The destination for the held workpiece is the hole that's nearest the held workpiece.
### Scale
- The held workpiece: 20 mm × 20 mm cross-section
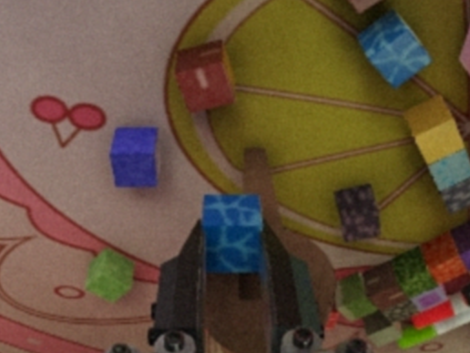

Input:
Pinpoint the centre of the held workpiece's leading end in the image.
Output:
(231, 255)
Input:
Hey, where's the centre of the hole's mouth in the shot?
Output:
(267, 276)
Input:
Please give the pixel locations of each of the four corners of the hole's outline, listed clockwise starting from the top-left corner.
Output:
(237, 254), (292, 253), (299, 298), (239, 300)
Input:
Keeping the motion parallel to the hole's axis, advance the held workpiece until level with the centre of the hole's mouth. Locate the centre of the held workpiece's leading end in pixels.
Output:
(231, 272)
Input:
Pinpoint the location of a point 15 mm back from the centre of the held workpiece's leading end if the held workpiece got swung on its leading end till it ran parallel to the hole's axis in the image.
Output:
(232, 226)
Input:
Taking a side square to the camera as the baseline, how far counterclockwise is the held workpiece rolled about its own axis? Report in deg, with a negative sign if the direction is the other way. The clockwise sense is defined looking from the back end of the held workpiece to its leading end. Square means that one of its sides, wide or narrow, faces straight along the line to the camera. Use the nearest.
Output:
1
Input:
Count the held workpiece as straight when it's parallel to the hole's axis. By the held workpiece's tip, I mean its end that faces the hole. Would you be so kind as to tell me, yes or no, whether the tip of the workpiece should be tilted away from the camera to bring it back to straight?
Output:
Yes
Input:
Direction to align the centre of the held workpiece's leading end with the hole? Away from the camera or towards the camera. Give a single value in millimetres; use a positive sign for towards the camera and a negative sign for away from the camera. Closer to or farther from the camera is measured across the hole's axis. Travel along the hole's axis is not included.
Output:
1.0
